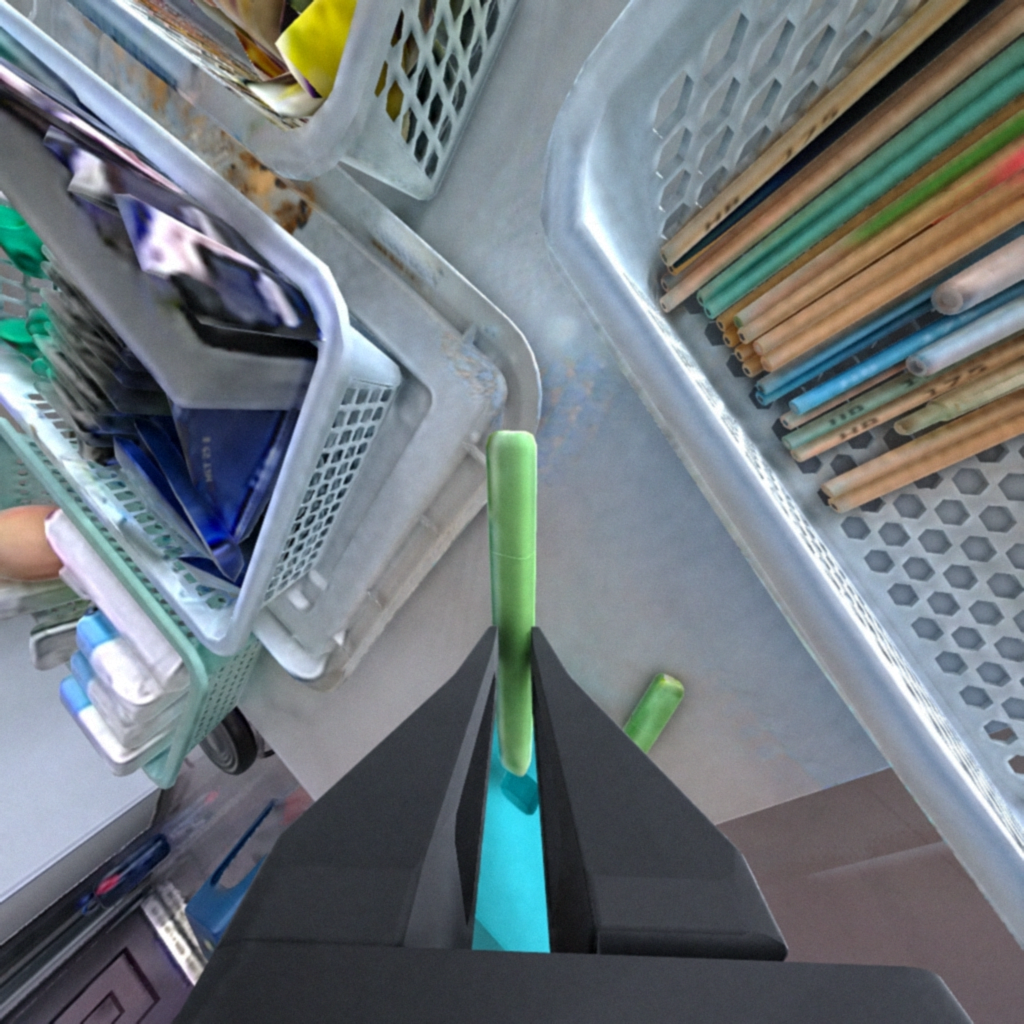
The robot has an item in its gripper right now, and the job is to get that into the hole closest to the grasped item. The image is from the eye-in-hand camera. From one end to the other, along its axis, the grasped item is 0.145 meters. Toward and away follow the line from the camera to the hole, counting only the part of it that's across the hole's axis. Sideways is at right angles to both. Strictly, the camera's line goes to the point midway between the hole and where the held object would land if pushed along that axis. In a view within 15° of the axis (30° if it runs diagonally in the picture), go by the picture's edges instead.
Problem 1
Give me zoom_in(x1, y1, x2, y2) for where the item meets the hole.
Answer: zoom_in(430, 660, 610, 840)
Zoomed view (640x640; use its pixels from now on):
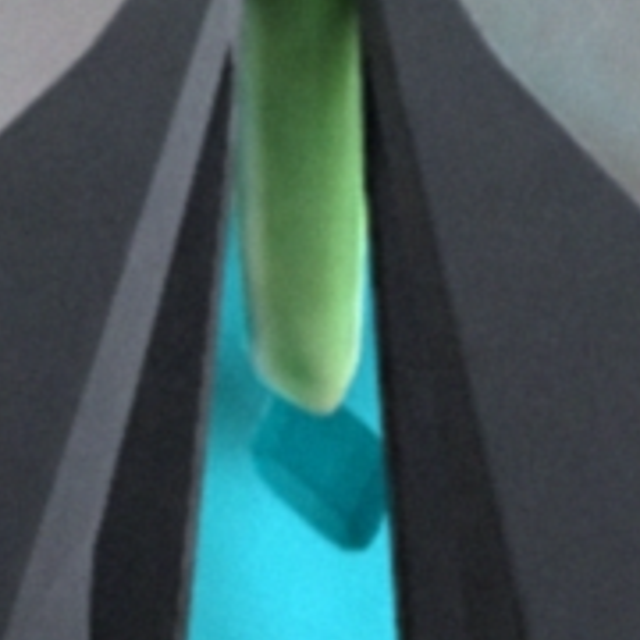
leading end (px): [301, 369]
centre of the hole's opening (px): [323, 459]
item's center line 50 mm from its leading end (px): [298, 71]
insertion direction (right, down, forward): [-0.28, 0.90, 0.32]
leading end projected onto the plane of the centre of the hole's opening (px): [262, 456]
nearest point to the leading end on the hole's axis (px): [364, 373]
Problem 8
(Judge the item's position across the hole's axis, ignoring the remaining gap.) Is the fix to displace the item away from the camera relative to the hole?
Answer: Yes
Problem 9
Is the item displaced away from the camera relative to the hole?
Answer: No
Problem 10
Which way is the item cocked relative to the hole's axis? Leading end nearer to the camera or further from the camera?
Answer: further
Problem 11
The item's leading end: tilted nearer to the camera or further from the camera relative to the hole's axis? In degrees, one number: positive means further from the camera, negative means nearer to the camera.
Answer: 8
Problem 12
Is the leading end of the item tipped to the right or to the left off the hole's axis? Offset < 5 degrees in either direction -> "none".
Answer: right
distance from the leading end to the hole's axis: 0.84 cm
